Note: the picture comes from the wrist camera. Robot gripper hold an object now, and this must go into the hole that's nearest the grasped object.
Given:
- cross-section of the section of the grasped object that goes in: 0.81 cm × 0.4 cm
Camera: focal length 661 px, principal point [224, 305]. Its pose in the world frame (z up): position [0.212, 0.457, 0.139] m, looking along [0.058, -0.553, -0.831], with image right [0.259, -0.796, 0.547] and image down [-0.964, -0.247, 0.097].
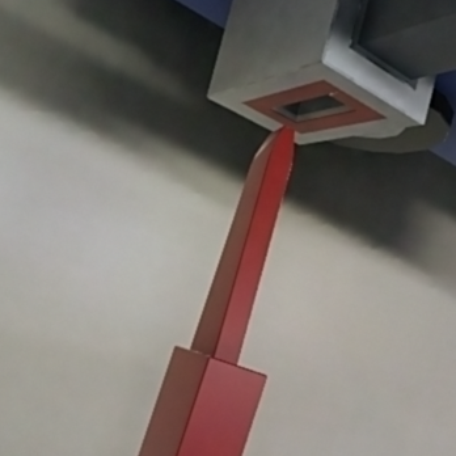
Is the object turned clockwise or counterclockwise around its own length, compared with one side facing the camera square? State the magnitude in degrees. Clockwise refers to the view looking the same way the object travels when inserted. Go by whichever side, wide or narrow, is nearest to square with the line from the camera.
clockwise, 18°

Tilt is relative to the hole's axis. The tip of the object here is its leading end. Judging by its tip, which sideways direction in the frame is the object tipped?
Right

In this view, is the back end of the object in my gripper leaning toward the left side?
Yes

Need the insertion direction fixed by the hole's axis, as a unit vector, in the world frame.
[1.00, 0.00, 0.01]

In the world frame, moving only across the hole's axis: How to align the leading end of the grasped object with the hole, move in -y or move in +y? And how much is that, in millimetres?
-y, 4.6 mm

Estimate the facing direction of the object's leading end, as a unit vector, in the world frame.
[1.00, -0.06, 0.01]

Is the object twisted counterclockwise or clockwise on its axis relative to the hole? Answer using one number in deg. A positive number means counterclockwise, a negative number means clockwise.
+16

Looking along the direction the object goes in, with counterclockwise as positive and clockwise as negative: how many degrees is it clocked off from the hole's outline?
16°

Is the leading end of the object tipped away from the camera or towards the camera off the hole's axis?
away

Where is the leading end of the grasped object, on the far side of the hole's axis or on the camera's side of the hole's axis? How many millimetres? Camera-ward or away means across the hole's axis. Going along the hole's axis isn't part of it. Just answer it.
camera's side, 2.8 mm

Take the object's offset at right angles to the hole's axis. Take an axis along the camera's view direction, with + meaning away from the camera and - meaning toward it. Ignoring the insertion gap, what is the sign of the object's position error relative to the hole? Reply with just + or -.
-

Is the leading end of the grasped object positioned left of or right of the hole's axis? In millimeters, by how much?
left, 3.6 mm

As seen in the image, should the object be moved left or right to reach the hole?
Right

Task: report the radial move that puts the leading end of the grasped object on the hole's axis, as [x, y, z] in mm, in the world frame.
[0.0, -4.6, -0.2]
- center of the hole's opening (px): [311, 109]
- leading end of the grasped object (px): [282, 131]
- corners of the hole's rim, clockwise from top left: [274, 108], [328, 96], [351, 110], [296, 120]
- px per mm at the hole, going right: 6.2
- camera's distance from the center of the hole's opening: 11.3 cm
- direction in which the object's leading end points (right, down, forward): [0.31, -0.95, 0.08]
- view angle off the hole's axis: 69°
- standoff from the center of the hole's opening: 5.8 mm
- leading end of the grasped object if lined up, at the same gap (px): [302, 143]
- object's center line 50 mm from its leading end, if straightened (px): [197, 440]
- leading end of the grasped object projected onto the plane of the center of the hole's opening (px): [291, 97]
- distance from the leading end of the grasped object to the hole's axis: 4.6 mm
